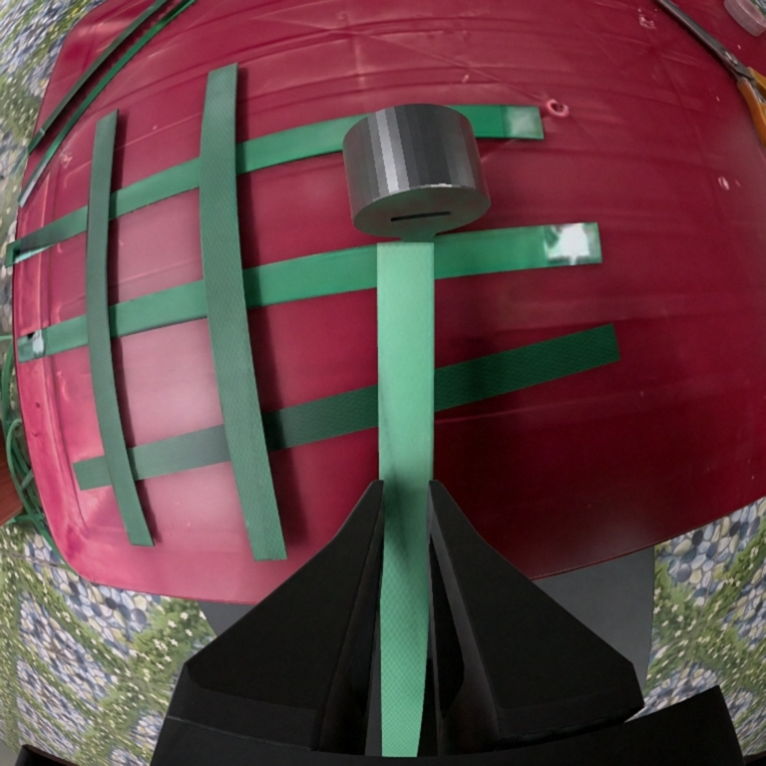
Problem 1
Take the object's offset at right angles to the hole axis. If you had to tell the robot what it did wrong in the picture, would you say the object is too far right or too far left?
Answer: I'd say it's too far left.
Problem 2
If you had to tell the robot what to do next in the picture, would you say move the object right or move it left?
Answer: I'd say move it right.
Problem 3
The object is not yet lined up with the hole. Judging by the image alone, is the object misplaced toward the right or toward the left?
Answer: Toward the left
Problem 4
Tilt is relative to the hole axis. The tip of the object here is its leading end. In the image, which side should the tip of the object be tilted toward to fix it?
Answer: Left
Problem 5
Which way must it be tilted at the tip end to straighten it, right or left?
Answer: left
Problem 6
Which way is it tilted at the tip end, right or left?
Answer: right
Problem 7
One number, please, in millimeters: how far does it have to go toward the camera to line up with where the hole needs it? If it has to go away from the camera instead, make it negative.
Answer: -3.8 mm
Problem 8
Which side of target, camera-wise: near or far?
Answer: Near.
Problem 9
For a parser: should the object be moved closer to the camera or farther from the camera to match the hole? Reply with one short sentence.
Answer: It should be moved farther from the camera.
